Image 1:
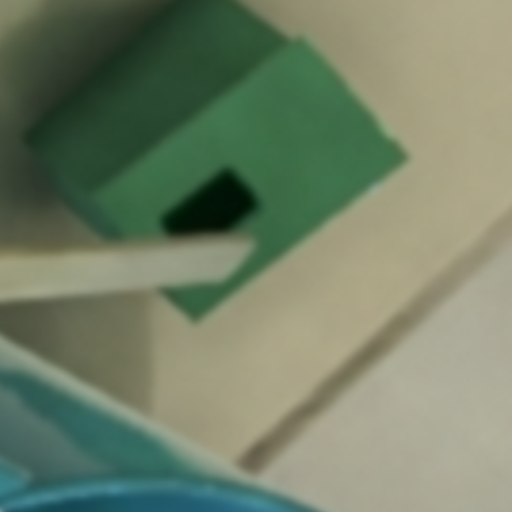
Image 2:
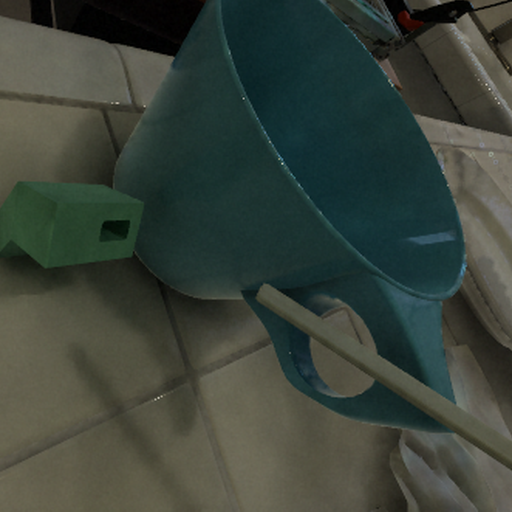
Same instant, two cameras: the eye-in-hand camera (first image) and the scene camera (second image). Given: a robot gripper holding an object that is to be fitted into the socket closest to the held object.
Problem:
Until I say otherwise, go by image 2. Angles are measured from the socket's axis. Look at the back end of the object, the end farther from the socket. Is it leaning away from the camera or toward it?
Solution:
Away

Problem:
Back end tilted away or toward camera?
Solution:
away

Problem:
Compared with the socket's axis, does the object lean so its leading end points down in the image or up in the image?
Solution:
up

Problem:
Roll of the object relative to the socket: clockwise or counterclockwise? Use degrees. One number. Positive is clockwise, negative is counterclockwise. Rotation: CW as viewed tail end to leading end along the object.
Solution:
-8.6
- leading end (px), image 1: (237, 256)
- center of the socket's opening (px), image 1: (211, 213)
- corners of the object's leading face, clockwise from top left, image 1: (249, 229), (260, 240), (224, 282), (213, 271)
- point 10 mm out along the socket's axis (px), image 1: (216, 215)
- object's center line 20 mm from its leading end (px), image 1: (128, 262)
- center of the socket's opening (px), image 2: (115, 230)
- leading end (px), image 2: (259, 290)
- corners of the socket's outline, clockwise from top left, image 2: (102, 220), (131, 219), (126, 239), (98, 242)
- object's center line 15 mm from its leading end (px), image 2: (350, 350)
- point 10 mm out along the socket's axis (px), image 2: (145, 247)
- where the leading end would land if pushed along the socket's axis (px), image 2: (122, 220)
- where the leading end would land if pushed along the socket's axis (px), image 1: (216, 245)
